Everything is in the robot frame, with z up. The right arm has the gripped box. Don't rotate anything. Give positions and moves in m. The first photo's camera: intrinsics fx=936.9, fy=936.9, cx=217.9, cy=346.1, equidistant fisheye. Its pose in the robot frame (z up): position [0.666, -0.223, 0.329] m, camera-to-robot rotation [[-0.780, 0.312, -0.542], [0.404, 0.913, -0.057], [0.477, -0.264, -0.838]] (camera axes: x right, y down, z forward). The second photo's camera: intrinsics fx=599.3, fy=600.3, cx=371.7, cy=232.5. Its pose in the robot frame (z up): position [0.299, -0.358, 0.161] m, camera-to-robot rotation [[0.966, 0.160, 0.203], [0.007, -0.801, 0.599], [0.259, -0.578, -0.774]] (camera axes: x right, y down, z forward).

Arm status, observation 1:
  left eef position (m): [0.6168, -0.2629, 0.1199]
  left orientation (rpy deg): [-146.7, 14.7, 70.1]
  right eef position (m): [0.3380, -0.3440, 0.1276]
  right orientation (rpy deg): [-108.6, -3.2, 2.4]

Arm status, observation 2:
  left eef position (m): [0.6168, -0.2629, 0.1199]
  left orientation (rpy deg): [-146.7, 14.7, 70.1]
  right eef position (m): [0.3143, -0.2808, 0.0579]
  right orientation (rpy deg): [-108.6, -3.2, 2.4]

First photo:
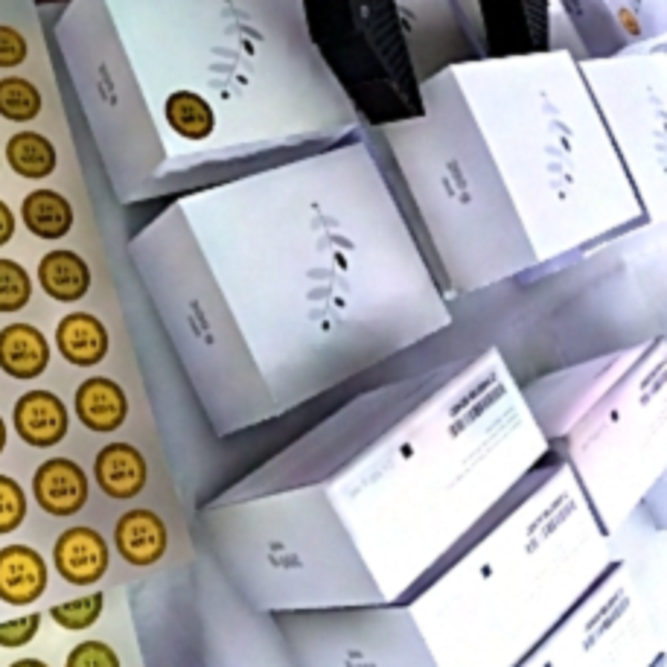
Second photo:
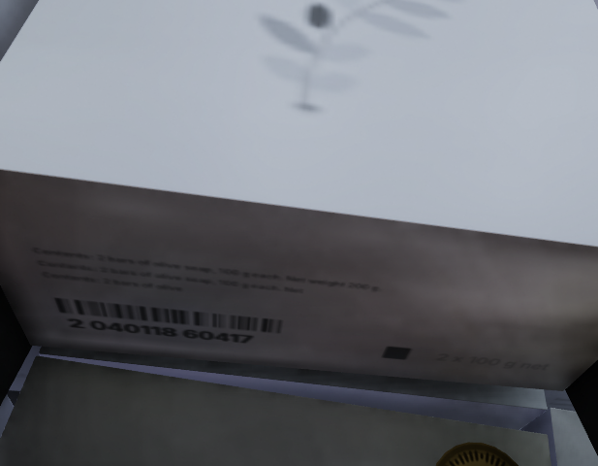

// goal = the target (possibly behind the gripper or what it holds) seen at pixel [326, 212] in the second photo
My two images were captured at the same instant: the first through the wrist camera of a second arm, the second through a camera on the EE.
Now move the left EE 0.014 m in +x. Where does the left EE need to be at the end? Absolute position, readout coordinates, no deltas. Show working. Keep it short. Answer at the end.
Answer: Now at [0.6168, -0.2629, 0.1199]
Move by [0.0140, 0.0000, 0.0000]
x: 0.6168 + 0.0140 = 0.6308
y: -0.2629 + 0.0000 = -0.2629
z: 0.1199 + 0.0000 = 0.1199
Final answer: [0.6308, -0.2629, 0.1199]
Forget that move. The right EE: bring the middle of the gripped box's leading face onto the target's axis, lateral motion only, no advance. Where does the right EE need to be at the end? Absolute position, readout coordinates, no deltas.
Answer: [0.3154, -0.2810, 0.0579]
